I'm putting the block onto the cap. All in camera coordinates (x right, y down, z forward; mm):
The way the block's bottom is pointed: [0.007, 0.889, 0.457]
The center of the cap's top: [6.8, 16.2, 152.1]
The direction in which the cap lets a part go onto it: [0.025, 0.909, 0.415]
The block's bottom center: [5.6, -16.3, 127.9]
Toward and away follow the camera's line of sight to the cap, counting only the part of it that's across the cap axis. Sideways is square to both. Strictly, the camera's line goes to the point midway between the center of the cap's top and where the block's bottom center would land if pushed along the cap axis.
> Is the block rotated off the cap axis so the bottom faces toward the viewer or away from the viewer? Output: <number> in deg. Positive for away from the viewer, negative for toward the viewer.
+3
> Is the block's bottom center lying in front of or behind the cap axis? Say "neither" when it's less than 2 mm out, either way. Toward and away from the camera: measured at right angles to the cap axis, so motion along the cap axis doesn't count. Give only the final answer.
In front
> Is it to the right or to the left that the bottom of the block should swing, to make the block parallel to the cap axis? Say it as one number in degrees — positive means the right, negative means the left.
+1
